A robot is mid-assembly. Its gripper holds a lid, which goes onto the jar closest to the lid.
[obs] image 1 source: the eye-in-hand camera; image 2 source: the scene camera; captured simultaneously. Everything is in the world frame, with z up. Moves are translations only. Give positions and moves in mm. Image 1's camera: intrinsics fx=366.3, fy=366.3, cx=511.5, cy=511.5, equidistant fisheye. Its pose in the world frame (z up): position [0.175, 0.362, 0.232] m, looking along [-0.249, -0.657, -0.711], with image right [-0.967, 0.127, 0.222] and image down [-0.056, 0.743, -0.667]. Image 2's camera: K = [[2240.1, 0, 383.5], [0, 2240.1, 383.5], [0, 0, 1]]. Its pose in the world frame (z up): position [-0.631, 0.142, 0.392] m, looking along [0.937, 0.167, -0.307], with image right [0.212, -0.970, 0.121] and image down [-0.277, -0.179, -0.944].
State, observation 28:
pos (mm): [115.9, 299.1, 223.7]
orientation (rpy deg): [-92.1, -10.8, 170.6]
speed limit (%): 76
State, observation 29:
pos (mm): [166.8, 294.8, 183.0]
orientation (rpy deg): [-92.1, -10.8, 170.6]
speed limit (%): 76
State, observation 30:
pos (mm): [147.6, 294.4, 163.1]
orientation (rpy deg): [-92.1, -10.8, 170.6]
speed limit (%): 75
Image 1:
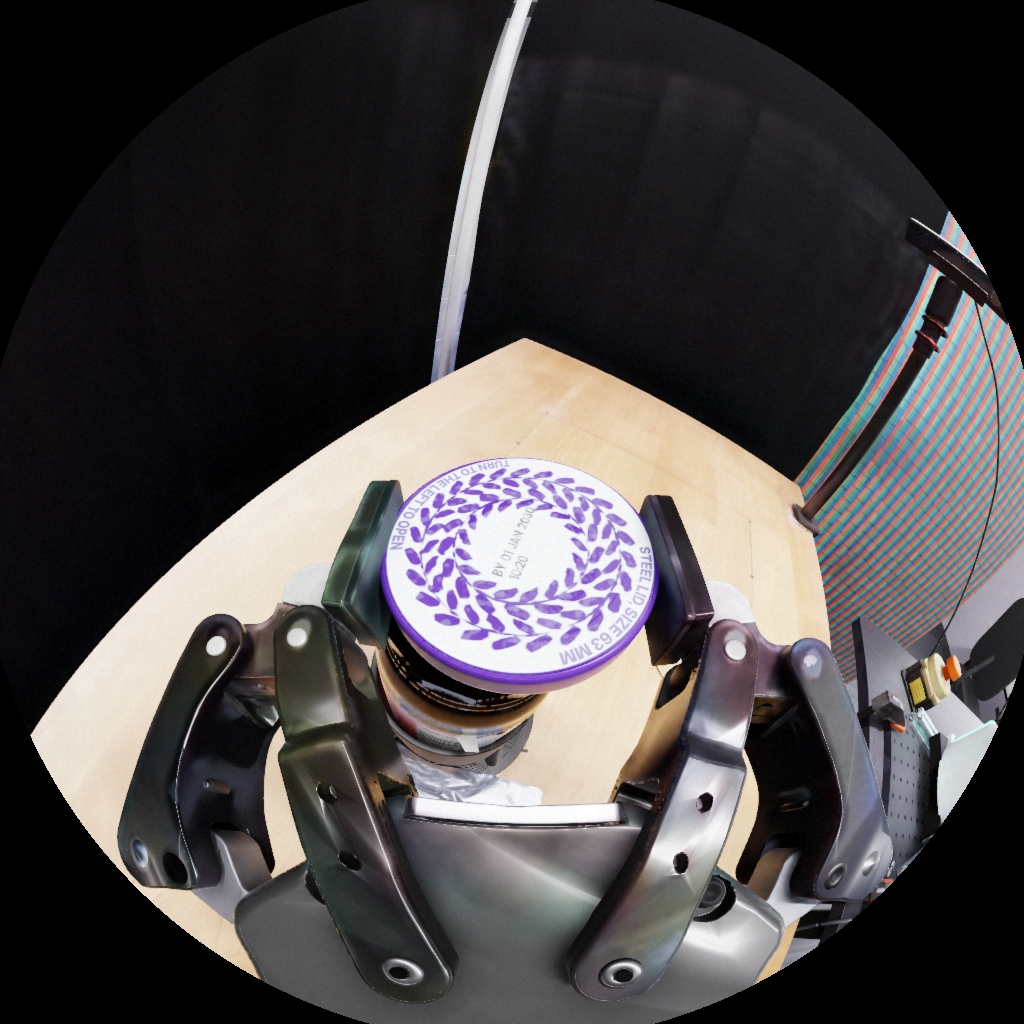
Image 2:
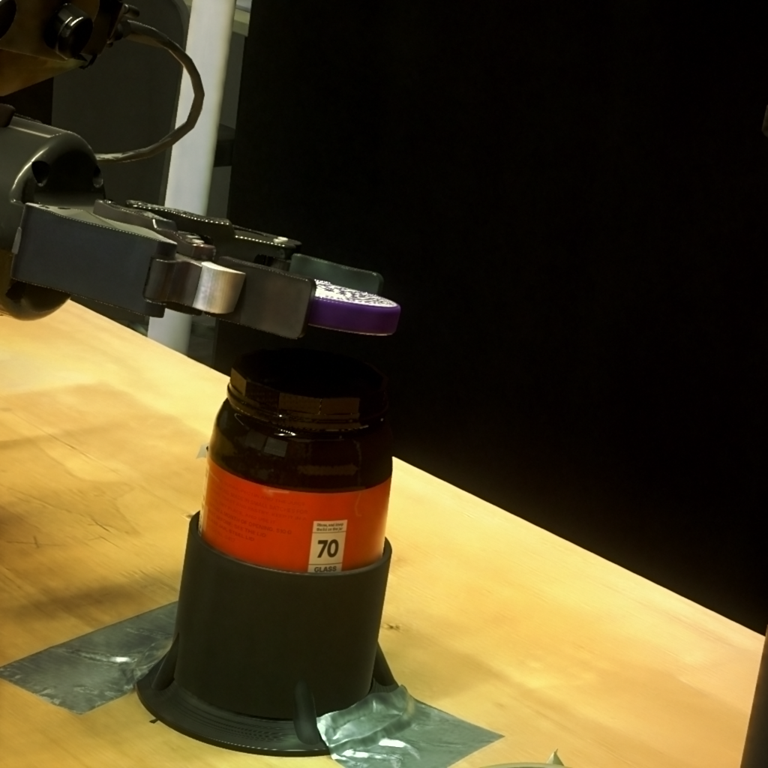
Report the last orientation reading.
[-92.1, -10.8, 170.6]
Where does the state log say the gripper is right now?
[147.6, 294.4, 163.1]
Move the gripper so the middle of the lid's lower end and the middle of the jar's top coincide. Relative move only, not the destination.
[5.5, -2.2, -24.0]
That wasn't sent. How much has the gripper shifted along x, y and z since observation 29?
[-19.2, -0.4, -19.9]
